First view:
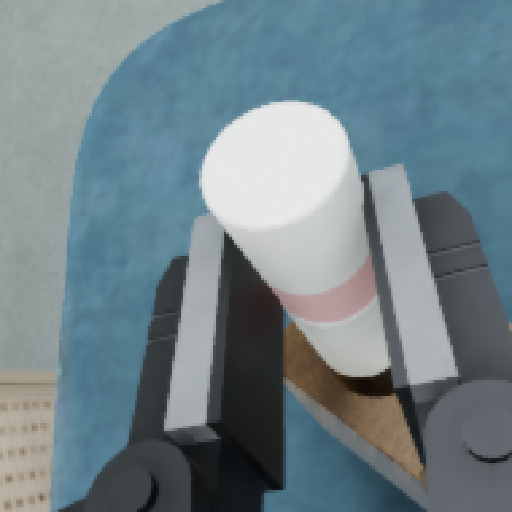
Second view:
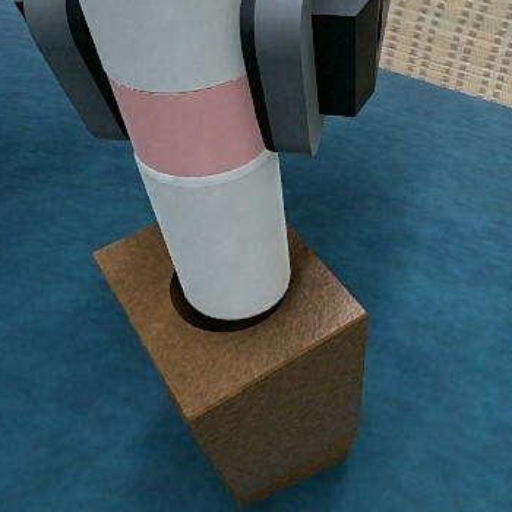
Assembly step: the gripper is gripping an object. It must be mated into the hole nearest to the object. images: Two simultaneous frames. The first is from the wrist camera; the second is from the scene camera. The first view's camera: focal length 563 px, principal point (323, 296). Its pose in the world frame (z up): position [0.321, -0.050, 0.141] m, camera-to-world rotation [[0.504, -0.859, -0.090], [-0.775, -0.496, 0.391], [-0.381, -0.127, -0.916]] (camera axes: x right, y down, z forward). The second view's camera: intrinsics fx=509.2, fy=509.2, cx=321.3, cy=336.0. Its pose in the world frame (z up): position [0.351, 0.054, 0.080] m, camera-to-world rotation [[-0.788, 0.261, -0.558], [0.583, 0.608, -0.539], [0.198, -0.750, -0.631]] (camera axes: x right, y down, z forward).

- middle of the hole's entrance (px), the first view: (378, 346)
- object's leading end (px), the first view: (362, 334)
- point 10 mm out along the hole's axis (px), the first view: (369, 325)
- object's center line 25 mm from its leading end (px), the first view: (335, 283)
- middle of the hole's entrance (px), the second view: (229, 281)
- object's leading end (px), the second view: (237, 280)
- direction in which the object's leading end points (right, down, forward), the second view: [0.02, 0.59, 0.81]
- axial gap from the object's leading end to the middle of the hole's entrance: 3 mm
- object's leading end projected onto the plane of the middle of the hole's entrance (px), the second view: (240, 291)
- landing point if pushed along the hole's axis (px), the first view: (365, 340)

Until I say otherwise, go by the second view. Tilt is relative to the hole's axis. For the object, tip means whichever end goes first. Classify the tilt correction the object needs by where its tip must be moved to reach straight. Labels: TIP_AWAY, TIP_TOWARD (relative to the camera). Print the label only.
TIP_AWAY

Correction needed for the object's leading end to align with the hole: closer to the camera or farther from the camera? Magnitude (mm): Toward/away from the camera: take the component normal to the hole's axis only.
3 mm farther

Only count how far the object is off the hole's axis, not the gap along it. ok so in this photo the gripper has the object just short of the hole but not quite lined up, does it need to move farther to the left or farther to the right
farther to the left

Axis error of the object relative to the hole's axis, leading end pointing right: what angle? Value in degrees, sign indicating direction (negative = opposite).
-2

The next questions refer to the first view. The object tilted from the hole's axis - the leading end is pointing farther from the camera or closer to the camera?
farther

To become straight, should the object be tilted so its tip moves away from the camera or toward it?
It should be tilted so its tip moves toward the camera.
